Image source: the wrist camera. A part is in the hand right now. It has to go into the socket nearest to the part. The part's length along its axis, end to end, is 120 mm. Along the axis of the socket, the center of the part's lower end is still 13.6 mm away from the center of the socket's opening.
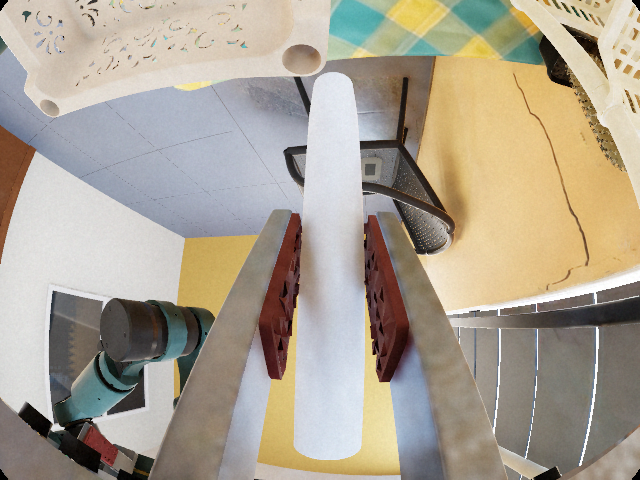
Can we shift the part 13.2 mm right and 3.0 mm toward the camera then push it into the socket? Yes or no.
No. That move goes the wrong way. Move the part 13.2 mm left and 3.0 mm toward the camera. Then guide it straight in.
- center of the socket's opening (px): (301, 59)
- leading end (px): (333, 86)
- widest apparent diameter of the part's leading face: 39 px
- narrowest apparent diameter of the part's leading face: 28 px
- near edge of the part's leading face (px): (335, 71)
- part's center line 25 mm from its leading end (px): (333, 133)
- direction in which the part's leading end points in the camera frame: [0.03, -0.95, 0.30]
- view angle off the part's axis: 40°
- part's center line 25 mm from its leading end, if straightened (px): (333, 133)
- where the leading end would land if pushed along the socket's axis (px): (333, 66)
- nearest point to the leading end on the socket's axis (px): (299, 79)
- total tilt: 0°
